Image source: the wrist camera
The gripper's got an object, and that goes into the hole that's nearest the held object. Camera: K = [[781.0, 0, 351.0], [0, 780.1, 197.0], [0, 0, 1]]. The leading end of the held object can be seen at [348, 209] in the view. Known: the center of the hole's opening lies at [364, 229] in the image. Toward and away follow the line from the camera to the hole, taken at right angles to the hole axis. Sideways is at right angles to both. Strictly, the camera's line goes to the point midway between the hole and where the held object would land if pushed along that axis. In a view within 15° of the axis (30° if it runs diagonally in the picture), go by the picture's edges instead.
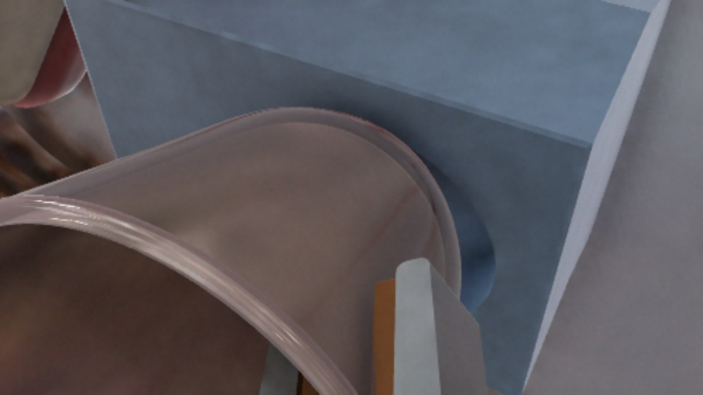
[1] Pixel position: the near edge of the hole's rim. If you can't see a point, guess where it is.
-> [417, 153]

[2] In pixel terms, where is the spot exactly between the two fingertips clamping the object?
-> [379, 313]

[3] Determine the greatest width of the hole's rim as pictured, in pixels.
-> 278 px

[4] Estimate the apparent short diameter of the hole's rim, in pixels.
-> 162 px

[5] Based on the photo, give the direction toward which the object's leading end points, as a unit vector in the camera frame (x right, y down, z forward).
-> [0.41, -0.48, 0.77]

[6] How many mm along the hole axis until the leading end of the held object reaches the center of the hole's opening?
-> 7 mm

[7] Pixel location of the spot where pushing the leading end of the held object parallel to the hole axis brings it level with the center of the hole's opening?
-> [366, 184]

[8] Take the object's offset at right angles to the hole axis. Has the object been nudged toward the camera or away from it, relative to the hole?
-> Toward it

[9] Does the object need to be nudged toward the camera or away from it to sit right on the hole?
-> Away from it

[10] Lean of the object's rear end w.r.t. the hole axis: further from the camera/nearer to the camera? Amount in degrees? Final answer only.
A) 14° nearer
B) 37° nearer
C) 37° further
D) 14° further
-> A
